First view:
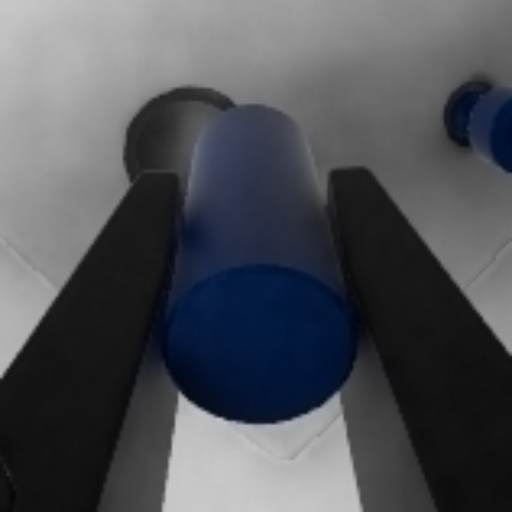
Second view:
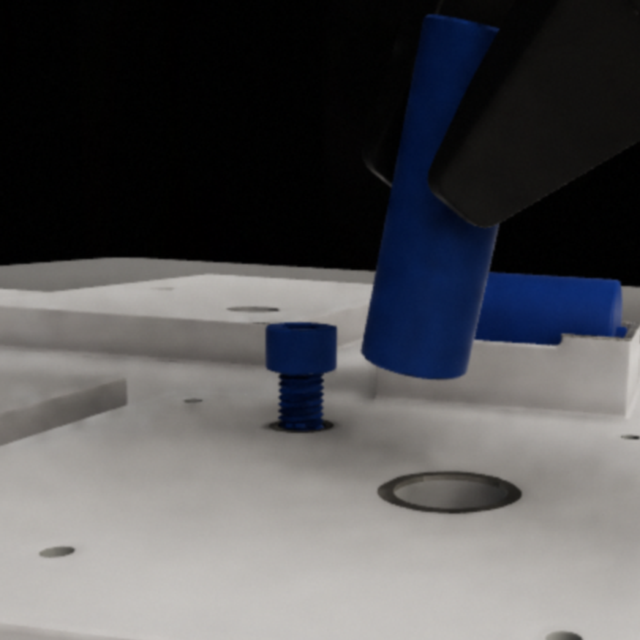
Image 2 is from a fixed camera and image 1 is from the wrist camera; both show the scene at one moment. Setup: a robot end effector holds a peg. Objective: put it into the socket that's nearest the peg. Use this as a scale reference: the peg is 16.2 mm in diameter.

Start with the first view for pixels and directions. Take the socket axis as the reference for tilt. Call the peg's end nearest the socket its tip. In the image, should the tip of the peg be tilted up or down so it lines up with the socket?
down
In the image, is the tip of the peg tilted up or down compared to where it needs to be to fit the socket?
up
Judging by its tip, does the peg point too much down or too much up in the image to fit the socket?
up
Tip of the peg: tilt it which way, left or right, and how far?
9.8° to the left
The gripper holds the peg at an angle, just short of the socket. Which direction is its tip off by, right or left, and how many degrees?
Right, 9.8 degrees
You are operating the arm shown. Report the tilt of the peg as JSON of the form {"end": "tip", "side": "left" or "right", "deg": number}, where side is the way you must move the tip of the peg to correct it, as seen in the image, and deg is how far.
{"end": "tip", "side": "left", "deg": 9.8}
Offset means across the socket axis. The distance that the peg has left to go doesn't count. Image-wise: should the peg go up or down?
Down
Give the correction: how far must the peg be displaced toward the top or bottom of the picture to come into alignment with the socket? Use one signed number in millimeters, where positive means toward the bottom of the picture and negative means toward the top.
+3.2 mm
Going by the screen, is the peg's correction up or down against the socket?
The correction is down on the screen.
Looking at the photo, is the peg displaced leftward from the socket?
No
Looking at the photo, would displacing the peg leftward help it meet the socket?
Yes
